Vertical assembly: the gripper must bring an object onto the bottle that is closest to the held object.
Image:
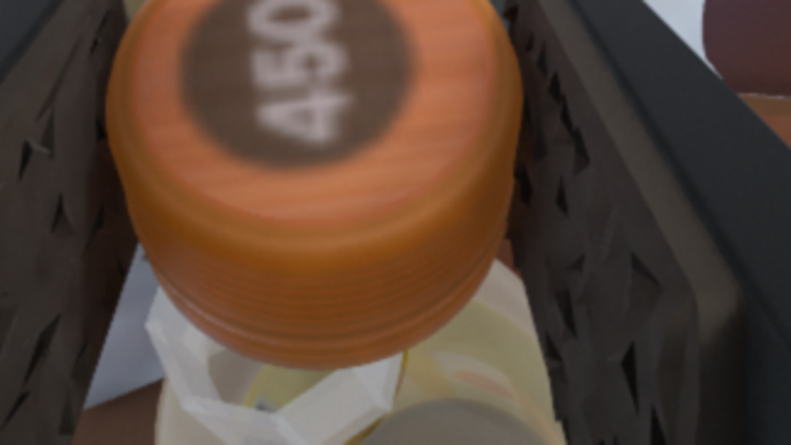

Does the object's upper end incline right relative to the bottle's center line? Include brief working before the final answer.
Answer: Leading end at [323, 189]
10 mm back along its center line: [317, 127]
If it were straight, that would be at [293, 133]
The difference has a component of 23.9 px right
At about 12.19 px/mm, that's 23.9 / 12.19 = 2.0 mm
Its upper end leans asin(2.0 / 10) = 12° that way, so its leading end points left
Final answer: Yes

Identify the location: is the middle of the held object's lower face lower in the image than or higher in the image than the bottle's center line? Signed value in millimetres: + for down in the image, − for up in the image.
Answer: -0.9

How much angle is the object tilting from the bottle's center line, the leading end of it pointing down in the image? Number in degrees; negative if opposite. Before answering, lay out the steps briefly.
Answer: Leading end at [323, 189]
10 mm back along its center line: [317, 127]
If it were straight, that would be at [293, 133]
The difference has a component of 4.8 px up in the image
At about 10.93 px/mm, that's 4.8 / 10.93 = 0.4 mm
Its upper end leans asin(0.4 / 10) = 2° that way, so its leading end points down in the image
Final answer: 2

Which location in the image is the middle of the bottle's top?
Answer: [264, 298]

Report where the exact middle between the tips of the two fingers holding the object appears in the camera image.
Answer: [319, 94]

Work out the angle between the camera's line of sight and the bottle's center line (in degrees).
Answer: 27°

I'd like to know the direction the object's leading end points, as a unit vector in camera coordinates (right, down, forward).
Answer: [0.02, 0.64, 0.76]

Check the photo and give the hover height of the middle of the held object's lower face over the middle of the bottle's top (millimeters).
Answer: 21.4 mm

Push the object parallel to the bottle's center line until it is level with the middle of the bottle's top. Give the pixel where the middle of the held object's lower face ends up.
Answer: [371, 281]
